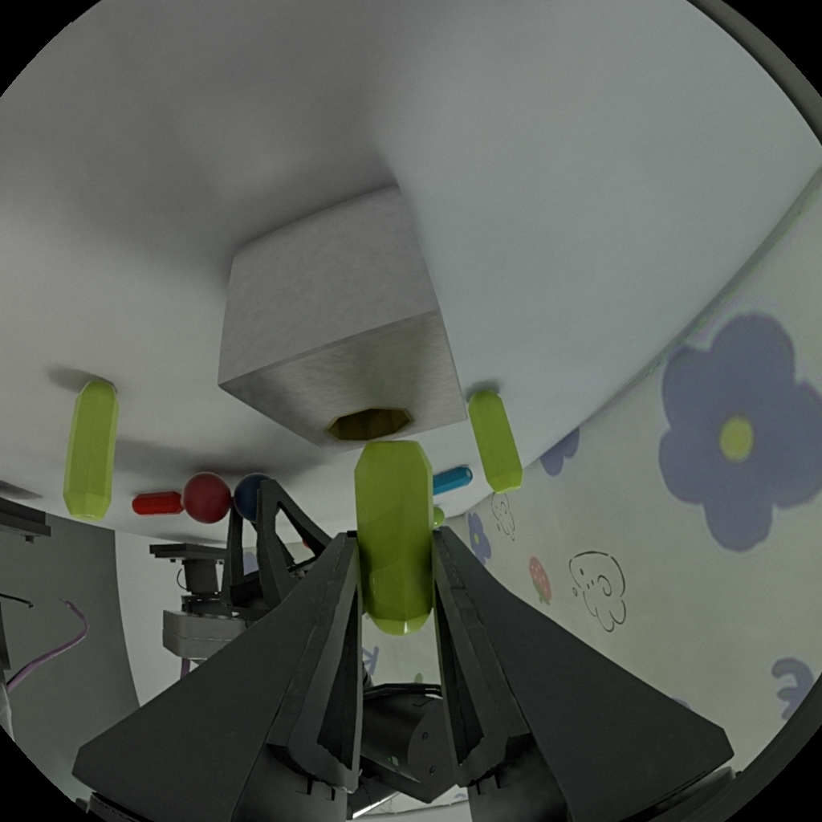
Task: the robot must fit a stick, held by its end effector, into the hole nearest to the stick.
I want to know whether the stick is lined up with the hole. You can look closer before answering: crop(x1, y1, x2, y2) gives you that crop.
crop(190, 310, 610, 730)
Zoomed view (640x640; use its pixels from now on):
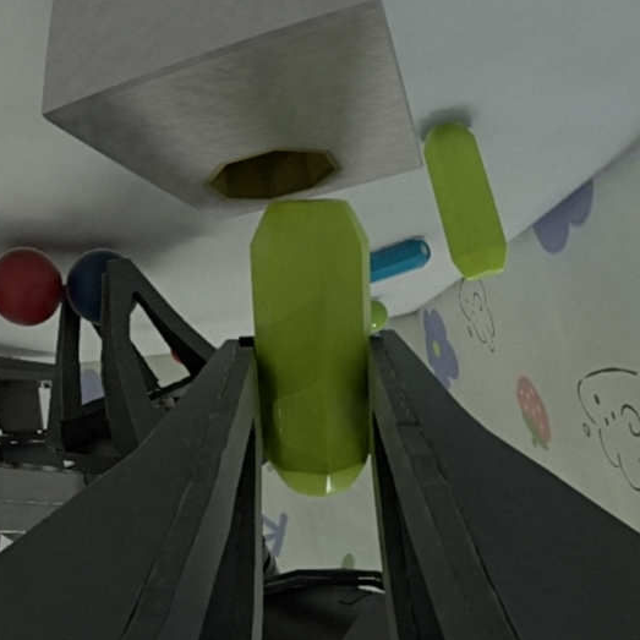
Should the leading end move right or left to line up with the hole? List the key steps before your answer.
Leading end at (308, 200), hole at (272, 177)
Gap along the axis ≈ 5.1 mm
Pushed straight in, it lands at (303, 172)
Its miss has a component of 31.0 px right
Scale that way ≈ 5.96 px/mm
Offset = 31.0 / 5.96 = 5.2 mm
Answer: Left
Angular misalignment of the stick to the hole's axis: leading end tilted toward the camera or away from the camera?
Toward
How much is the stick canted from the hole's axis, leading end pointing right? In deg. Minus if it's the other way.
8
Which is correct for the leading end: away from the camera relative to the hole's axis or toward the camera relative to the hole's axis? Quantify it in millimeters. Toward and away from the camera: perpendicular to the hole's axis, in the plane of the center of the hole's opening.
Away, 0.3 mm
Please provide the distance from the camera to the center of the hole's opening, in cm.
9.1 cm
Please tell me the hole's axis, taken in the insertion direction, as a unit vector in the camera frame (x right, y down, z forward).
[-0.19, -0.90, 0.39]
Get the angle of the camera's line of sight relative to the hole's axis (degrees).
68°
